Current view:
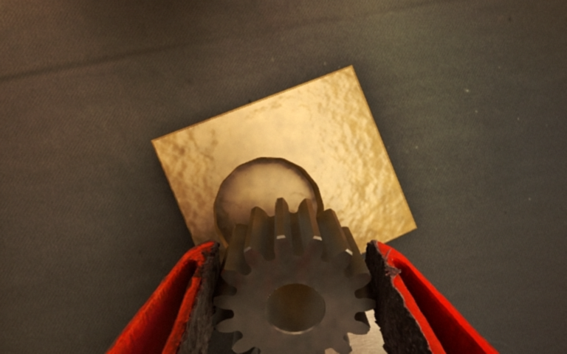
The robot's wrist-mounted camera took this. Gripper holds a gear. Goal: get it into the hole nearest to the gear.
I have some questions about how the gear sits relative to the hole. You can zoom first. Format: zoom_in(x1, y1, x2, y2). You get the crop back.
zoom_in(110, 54, 410, 354)
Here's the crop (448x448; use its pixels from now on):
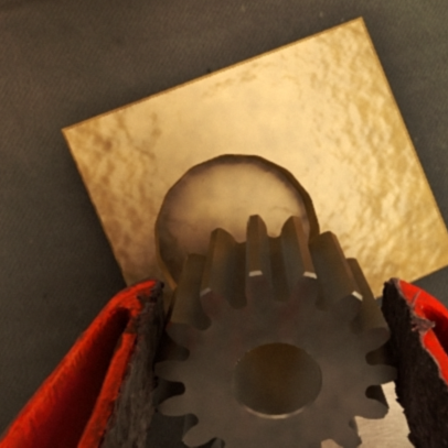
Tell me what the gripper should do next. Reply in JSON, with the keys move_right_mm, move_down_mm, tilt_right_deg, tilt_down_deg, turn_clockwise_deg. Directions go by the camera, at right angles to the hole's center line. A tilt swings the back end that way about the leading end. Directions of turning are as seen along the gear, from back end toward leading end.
{"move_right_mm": -5.2, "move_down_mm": -12.8, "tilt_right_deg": 6, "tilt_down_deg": -19, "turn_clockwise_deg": 0}
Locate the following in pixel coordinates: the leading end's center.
[270, 301]
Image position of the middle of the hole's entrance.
[238, 236]
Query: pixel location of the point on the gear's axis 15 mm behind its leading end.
[273, 343]
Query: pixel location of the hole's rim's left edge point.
[153, 237]
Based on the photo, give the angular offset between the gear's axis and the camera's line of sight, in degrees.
32°
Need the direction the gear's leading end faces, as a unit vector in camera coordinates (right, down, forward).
[-0.02, -0.30, 0.95]
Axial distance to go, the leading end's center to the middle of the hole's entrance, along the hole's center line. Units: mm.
Hard to tell when looking along the axis: probably 11 to 25 mm. A side view would help.
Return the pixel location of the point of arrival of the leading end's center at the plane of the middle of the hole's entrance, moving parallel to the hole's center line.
[258, 284]
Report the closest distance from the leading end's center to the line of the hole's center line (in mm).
13.8 mm
